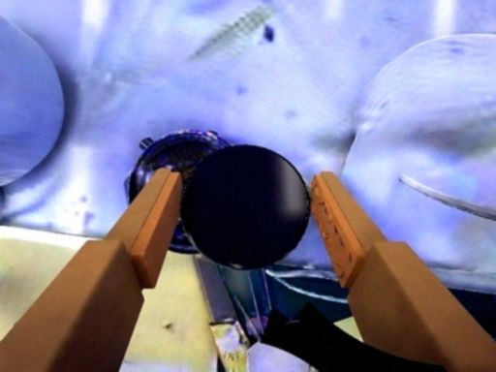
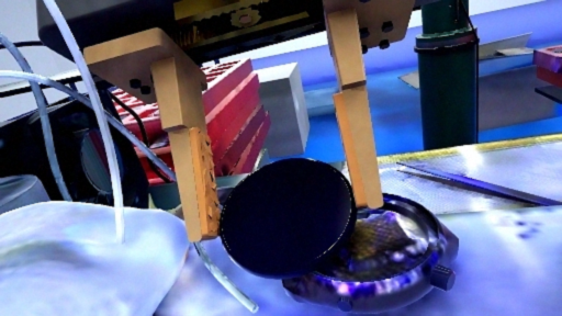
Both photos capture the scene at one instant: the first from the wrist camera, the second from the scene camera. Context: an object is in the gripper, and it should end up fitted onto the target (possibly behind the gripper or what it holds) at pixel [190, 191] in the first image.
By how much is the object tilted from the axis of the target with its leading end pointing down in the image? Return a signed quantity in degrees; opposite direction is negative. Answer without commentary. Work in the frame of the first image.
21.3
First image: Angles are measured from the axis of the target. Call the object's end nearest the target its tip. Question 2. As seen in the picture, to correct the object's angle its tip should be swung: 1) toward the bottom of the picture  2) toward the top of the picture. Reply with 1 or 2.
2
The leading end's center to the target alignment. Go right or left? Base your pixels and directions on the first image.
left
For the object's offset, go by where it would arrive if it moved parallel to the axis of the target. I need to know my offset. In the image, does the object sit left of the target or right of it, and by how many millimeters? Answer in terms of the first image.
Right of it, 21.6 mm
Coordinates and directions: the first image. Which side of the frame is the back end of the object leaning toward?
Right
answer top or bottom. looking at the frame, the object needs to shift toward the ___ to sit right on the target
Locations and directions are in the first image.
top
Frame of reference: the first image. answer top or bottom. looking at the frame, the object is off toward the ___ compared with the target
bottom
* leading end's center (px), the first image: x=245, y=202
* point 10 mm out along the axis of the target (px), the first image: x=183, y=191
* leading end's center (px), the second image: x=286, y=213
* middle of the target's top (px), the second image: x=360, y=234
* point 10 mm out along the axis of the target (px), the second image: x=356, y=207
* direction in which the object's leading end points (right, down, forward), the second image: [0.26, 0.69, 0.68]
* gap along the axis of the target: 9.6 mm
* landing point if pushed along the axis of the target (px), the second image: x=292, y=237
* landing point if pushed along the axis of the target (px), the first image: x=246, y=201
